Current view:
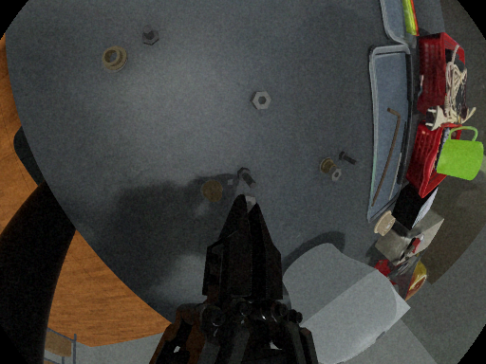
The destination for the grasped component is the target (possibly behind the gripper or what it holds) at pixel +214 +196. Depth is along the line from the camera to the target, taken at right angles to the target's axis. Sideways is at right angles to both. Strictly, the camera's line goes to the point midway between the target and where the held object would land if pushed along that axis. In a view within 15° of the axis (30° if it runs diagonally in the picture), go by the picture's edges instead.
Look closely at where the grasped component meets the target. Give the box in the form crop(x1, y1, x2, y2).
crop(180, 140, 280, 240)
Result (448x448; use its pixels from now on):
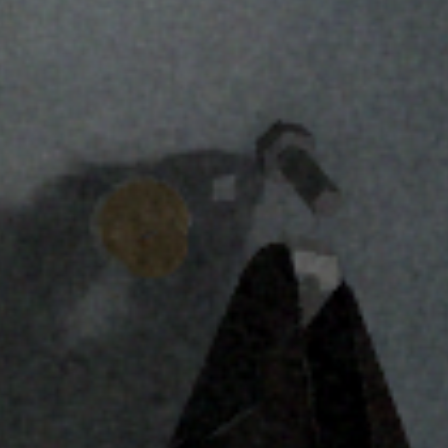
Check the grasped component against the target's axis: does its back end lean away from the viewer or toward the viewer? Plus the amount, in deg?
4.3 degrees toward
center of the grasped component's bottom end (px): [289, 271]
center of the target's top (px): [155, 250]
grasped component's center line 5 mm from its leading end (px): [301, 289]
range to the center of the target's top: 12.9 cm
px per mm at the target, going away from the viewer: 5.6
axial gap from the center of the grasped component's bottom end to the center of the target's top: 12 mm
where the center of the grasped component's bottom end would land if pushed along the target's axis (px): [260, 227]
